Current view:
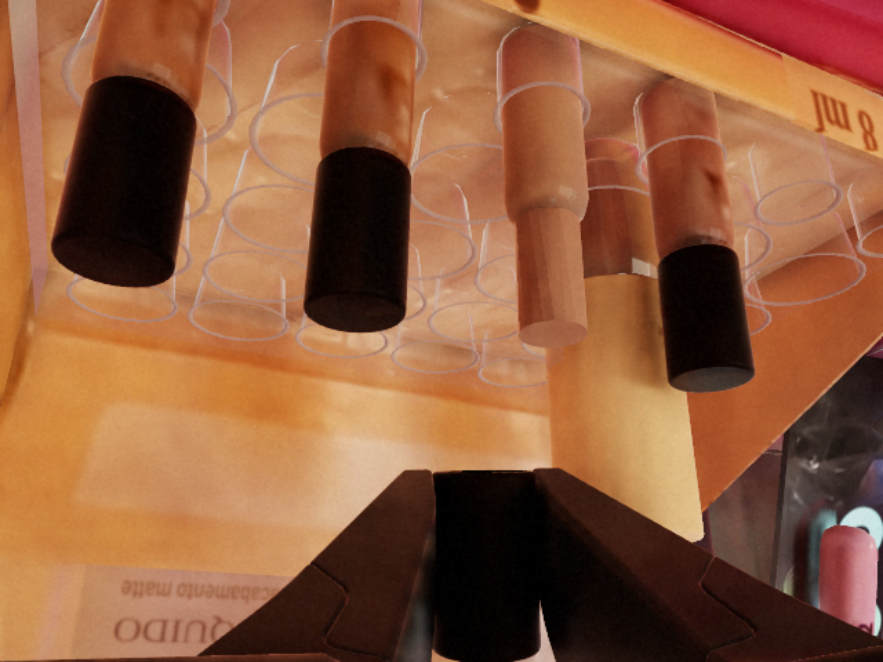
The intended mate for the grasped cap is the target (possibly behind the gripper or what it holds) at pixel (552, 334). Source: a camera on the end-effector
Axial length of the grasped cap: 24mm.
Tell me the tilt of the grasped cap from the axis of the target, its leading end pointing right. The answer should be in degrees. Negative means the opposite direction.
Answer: 0

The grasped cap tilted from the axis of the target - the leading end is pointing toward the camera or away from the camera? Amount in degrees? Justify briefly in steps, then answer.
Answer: If it were straight, the grasped cap would be seen about 77° from end-on
It's seen about 91° from end-on
Its back end leans 91 - 77 = 14° away from the camera, so its leading end points toward the camera
Answer: Toward, 14°

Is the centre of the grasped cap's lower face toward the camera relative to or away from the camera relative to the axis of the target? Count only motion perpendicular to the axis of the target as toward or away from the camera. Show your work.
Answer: Leading end at (483, 471), target at (552, 334)
Gap along the axis ≈ 23.3 mm
Pushed straight on, it lands at (481, 320)
Its miss has a component of 16.6 px toward the camera
Scale that way ≈ 2.6 px/mm
Offset = 16.6 / 2.6 = 6.4 mm
Answer: Toward
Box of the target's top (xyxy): [518, 320, 587, 347]
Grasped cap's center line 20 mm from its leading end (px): (486, 620)
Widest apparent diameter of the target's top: 69 px
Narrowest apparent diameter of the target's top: 27 px
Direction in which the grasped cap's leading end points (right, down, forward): [-0.01, -0.99, 0.16]
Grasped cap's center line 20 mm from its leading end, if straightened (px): (485, 623)
